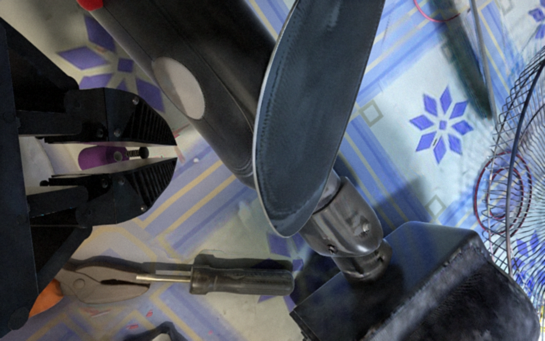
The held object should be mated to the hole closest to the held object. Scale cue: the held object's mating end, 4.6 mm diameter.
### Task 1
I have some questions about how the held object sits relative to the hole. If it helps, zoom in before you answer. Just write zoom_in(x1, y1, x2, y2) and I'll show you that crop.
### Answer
zoom_in(80, 110, 180, 210)
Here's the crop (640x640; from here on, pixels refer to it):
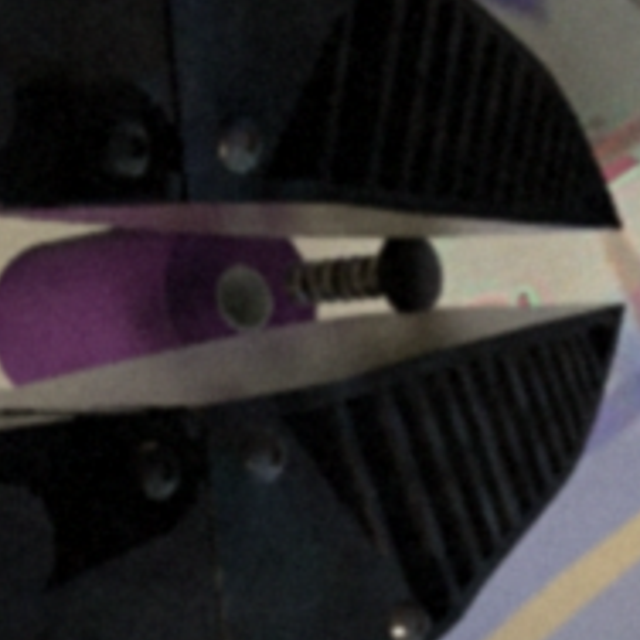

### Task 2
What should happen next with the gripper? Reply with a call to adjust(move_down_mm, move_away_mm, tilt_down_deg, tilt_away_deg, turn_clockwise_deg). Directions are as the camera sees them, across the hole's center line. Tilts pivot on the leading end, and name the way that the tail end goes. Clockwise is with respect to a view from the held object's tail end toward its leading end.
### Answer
adjust(0.6, 2.9, -4, -6, 0)

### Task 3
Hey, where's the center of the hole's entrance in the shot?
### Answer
x=244, y=298

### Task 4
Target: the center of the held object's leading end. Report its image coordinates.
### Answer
x=282, y=285

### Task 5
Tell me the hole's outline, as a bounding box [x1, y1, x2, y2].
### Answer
[219, 269, 269, 328]

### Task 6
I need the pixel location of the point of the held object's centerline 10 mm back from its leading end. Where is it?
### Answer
x=372, y=276

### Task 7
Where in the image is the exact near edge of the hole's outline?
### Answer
x=220, y=303

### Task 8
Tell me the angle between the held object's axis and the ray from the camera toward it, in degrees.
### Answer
52

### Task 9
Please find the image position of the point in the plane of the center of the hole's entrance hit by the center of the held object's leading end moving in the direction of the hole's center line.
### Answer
x=220, y=296
